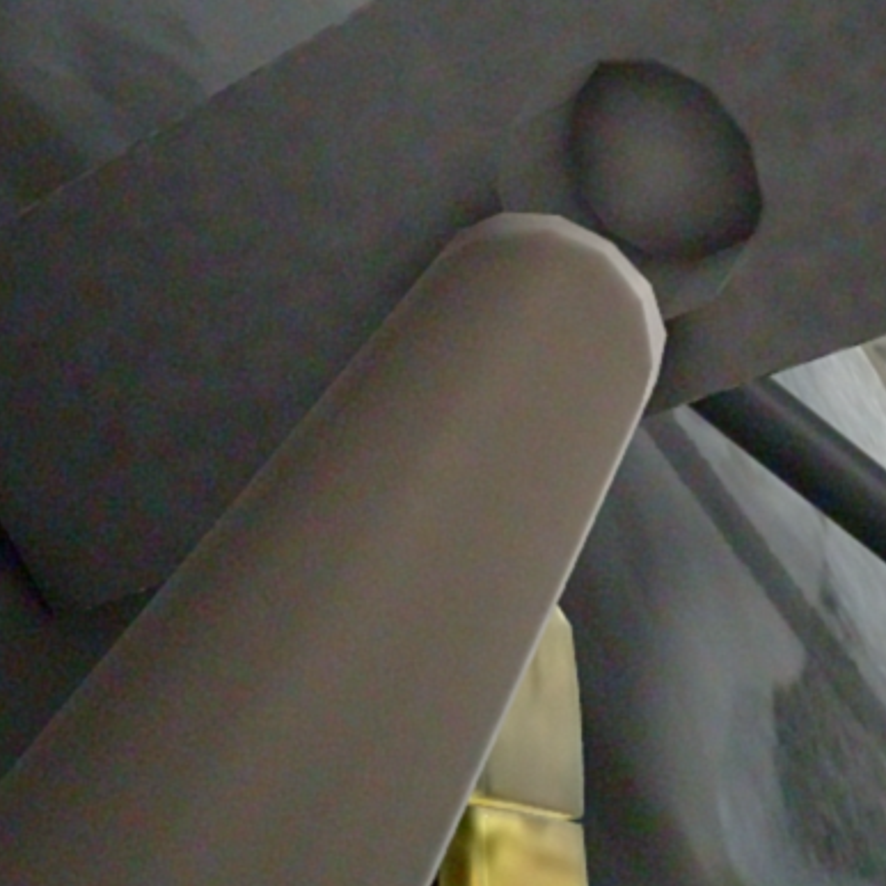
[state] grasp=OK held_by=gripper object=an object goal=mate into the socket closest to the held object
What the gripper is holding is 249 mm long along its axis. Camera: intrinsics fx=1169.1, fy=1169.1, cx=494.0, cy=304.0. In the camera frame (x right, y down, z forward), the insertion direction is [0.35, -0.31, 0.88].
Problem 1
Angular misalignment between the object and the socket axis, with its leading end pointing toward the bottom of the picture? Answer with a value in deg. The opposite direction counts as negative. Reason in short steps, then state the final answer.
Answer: Leading end at (544, 321)
50 mm back along its center line: (326, 704)
If it were straight, that would be at (305, 567)
The difference has a component of 149.0 px toward the bottom of the picture
At about 12.39 px/mm, that's 149.0 / 12.39 = 12.0 mm
Its tail end leans asin(12.0 / 50) = 14° that way, so its leading end points toward the top of the picture
=> -14
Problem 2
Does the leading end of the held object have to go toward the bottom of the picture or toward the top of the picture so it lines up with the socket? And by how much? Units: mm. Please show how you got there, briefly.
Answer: Leading end at (544, 321), socket at (624, 194)
Gap along the axis ≈ 3.2 mm
Pushed straight in, it lands at (554, 311)
Its miss has a component of 123.7 px toward the bottom of the picture
Scale that way ≈ 9.26 px/mm
Offset = 123.7 / 9.26 = 13.4 mm
=> 13.4 mm up
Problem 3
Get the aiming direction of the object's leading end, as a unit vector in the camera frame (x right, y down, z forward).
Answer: [0.34, -0.53, 0.78]
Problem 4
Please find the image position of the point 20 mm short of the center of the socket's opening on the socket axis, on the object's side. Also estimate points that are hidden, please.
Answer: (564, 249)
